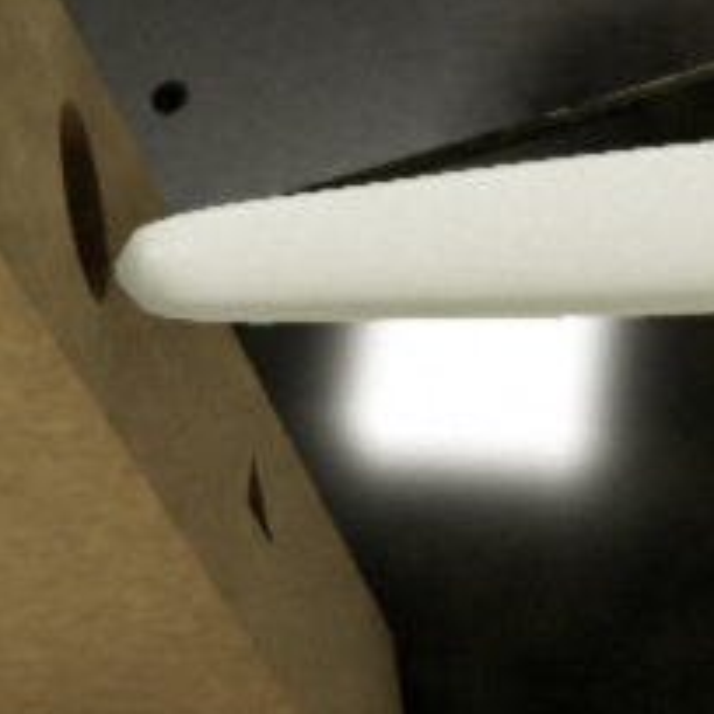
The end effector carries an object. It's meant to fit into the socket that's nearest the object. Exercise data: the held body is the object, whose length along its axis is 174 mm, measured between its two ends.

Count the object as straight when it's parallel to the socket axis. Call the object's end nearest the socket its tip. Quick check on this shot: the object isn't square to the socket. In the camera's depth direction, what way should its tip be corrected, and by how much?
Away from the camera, 17°

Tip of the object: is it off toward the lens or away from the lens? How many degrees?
Toward the lens, 17°

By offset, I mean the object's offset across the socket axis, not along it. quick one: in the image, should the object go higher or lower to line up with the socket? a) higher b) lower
a

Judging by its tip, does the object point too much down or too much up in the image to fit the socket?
up

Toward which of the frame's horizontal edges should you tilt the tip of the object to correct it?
Toward the bottom edge

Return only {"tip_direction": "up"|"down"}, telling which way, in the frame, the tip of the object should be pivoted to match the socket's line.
{"tip_direction": "down"}
